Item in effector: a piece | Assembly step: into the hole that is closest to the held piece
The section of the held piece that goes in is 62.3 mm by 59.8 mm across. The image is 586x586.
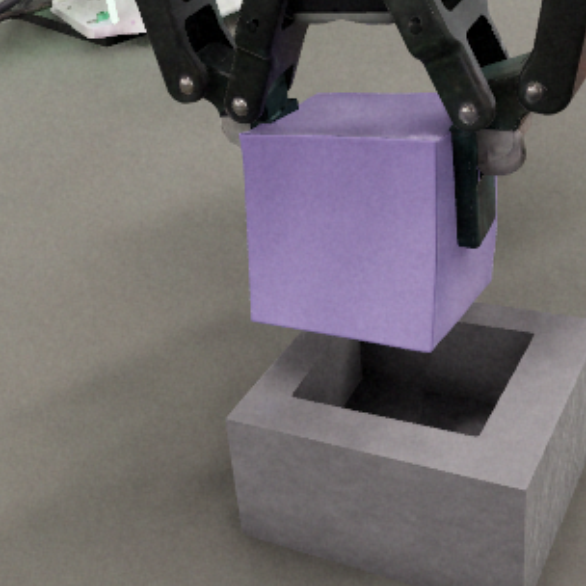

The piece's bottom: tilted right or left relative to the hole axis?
Left

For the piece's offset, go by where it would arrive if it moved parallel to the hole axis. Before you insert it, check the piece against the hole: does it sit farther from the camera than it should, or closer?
Farther

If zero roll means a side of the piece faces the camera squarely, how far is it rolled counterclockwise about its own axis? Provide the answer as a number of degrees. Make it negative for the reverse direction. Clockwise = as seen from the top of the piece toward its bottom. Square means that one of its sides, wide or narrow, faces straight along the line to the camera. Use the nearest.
-22.3

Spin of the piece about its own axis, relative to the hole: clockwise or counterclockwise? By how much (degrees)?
Counterclockwise, 0.2°

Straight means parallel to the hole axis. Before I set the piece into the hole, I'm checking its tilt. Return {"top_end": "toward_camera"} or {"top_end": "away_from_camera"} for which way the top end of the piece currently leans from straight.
{"top_end": "away_from_camera"}

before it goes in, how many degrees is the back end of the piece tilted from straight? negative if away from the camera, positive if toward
-6.5°
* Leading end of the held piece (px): (372, 301)
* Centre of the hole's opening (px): (413, 365)
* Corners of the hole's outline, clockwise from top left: (358, 305), (535, 333), (478, 437), (285, 395)
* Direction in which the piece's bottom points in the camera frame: [0.08, 0.92, 0.40]
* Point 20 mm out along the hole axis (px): (411, 313)
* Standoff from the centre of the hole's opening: 22.8 mm
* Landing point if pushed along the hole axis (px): (375, 360)
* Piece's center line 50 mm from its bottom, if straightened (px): (363, 159)
